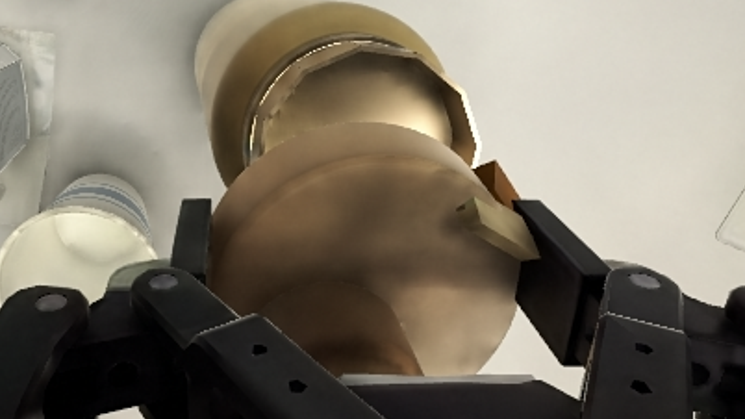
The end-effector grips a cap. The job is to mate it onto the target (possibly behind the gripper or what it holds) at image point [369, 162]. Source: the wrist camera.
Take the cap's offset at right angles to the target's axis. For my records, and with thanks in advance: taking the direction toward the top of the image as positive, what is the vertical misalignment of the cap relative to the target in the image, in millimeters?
-18.6 mm
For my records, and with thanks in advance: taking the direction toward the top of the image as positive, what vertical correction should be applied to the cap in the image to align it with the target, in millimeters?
+18.6 mm
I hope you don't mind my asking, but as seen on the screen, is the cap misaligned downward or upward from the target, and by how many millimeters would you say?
Downward, 18.6 mm
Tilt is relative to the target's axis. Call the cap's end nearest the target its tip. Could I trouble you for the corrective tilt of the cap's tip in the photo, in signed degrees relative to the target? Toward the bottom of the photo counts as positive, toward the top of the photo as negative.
+7°
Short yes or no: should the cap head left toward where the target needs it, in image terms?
No
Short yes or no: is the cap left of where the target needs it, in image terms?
Yes
